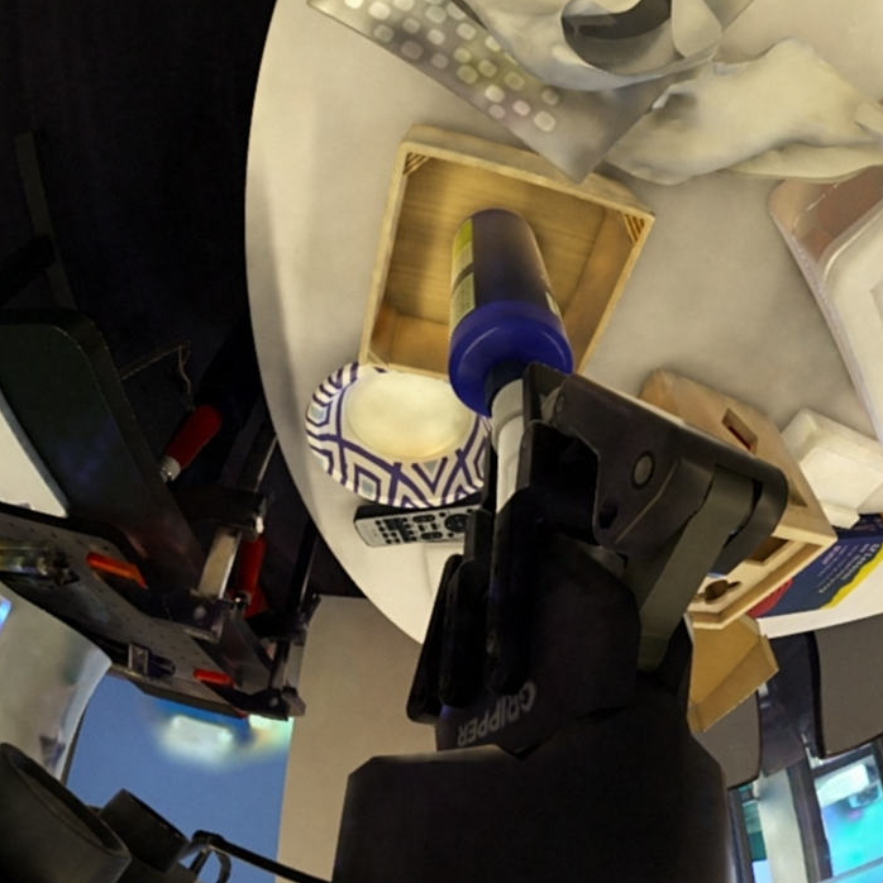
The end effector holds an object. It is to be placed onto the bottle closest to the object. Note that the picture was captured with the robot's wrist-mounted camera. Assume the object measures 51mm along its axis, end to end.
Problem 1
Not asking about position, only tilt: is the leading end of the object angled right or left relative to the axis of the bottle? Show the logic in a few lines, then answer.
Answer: Leading end at [530, 409]
10 mm back along its center line: [531, 427]
If it were straight, that would be at [533, 428]
The difference has a component of 1.9 px left
At about 2.87 px/mm, that's 1.9 / 2.87 = 0.7 mm
Its rear end leans asin(0.7 / 10) = 4° that way, so its leading end points right
=> Right
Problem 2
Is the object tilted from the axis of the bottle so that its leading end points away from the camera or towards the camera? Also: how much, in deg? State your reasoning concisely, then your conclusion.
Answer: Leading end at [530, 409]
10 mm back along its center line: [531, 427]
If it were straight, that would be at [533, 428]
The difference has a component of 1.4 px towards the camera
At about 2.1 px/mm, that's 1.4 / 2.1 = 0.7 mm
Its rear end leans asin(0.7 / 10) = 4° that way, so its leading end points away from the camera
=> 4° away
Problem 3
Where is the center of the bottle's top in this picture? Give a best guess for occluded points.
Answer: [515, 405]
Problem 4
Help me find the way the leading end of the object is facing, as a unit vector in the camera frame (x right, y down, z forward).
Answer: [0.06, -0.59, 0.80]
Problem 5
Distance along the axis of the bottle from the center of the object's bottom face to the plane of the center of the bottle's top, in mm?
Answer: 3.5 mm
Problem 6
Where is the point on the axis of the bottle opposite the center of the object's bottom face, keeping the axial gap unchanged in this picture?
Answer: [516, 411]
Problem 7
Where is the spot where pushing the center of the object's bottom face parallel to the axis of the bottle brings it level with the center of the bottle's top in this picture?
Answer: [529, 403]
